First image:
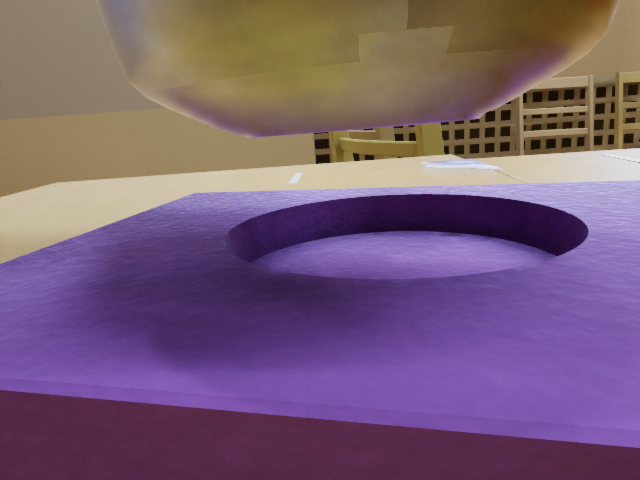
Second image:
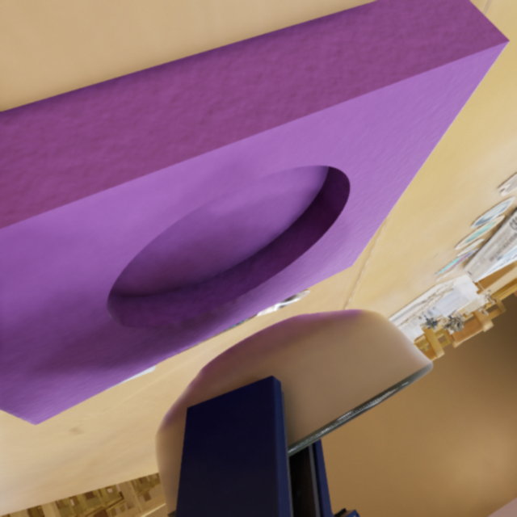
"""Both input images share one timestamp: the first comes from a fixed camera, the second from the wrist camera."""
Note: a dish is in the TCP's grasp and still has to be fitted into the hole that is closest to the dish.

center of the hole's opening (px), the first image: (395, 223)
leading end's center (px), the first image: (360, 128)
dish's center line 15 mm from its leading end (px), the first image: (355, 48)
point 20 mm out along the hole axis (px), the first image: (393, 142)
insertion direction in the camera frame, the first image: [0.07, 0.97, 0.25]
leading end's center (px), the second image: (255, 347)
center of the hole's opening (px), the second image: (236, 256)
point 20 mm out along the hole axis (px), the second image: (267, 308)
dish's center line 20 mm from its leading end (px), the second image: (284, 401)
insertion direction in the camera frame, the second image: [-0.49, -0.81, 0.33]
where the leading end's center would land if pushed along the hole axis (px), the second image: (221, 288)
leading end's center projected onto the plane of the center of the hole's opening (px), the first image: (366, 248)

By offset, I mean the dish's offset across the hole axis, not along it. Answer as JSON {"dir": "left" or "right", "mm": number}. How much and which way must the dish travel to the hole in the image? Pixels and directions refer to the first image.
{"dir": "right", "mm": 7}

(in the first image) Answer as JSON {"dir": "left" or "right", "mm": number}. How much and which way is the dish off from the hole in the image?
{"dir": "left", "mm": 7}

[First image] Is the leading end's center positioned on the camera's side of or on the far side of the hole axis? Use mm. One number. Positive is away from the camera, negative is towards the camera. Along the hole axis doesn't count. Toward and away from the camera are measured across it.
-22

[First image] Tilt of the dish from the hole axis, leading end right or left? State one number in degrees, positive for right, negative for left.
1

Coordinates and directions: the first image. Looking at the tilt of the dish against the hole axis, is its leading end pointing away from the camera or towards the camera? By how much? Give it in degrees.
0°

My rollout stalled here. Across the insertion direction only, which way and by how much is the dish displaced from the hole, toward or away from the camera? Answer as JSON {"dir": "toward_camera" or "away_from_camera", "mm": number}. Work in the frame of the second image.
{"dir": "away_from_camera", "mm": 21}
